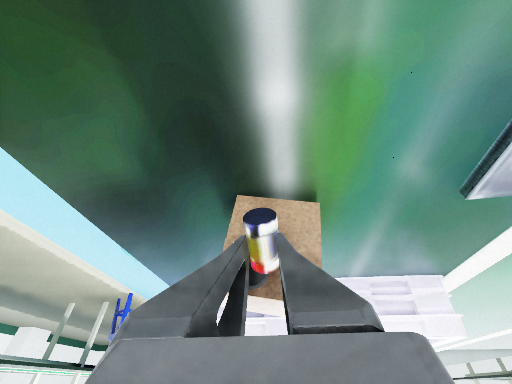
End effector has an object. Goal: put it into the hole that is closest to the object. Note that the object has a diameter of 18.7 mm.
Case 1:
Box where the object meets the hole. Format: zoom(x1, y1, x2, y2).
zoom(180, 210, 310, 340)
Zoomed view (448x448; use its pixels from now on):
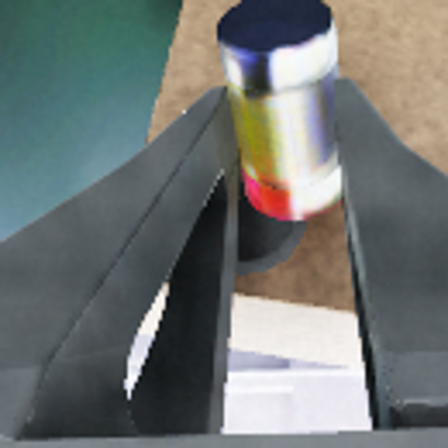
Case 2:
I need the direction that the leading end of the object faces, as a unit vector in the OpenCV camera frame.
[0.13, 0.90, 0.43]
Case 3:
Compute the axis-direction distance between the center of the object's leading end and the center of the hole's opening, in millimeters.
7.9 mm
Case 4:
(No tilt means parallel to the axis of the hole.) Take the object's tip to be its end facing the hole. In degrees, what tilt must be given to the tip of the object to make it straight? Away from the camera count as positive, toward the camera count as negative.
+24°
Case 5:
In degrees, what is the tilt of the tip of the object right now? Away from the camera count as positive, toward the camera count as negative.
-24°
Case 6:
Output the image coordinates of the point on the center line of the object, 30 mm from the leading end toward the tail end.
x=276, y=39
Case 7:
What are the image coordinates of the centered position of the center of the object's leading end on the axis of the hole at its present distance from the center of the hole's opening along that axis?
x=242, y=189
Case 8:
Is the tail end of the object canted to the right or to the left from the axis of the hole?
Left
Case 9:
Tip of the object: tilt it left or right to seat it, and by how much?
Left by 4°
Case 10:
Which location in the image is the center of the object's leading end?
x=297, y=182
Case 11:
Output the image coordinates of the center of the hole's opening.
x=244, y=207
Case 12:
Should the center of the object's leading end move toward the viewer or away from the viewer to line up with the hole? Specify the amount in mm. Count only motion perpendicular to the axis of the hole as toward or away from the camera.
Toward, 0.7 mm
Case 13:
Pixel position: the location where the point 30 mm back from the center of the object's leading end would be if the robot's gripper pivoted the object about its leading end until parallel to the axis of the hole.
x=297, y=97
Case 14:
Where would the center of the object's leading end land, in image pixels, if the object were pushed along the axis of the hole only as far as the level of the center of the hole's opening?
x=297, y=199
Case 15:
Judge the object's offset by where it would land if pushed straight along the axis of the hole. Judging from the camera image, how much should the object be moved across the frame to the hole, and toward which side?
9.9 mm toward the left
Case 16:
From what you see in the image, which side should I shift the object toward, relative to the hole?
The left
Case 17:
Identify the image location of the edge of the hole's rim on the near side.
x=247, y=261
